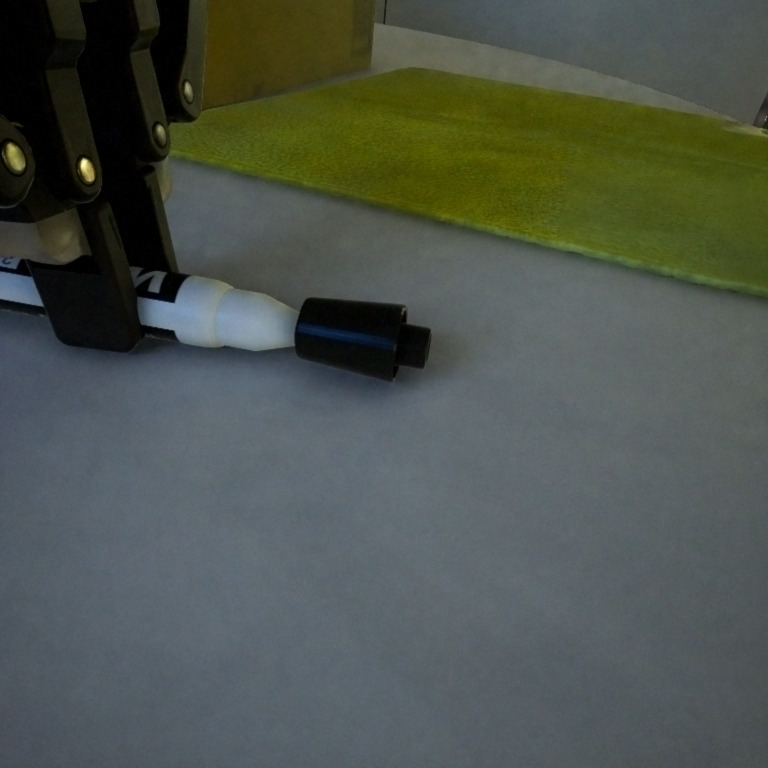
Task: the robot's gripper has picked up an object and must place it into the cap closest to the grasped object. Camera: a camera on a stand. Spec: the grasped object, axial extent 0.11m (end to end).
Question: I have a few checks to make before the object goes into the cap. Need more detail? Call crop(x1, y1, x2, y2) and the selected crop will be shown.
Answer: crop(130, 220, 350, 440)
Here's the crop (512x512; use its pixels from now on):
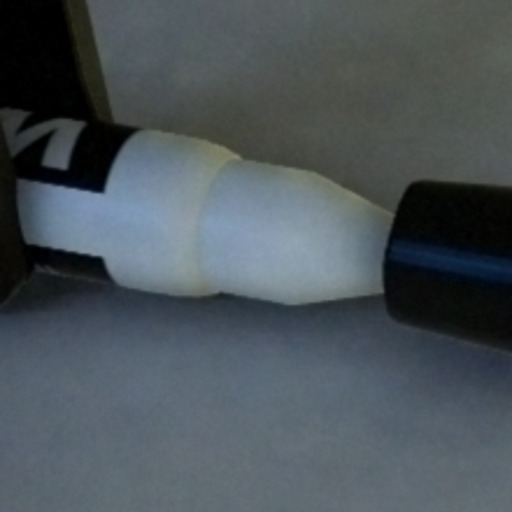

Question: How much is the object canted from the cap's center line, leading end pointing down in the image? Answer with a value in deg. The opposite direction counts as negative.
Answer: +1

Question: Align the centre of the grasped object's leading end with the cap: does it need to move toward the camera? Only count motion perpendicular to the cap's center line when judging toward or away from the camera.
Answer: Yes

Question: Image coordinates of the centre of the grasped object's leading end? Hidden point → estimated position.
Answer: [393, 255]

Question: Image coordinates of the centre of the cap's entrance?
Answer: [408, 252]

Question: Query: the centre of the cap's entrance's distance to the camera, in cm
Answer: 14.3 cm

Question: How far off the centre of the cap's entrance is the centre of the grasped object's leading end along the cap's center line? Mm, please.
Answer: 2.2 mm

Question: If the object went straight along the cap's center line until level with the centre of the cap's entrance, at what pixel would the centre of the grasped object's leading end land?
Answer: [413, 259]
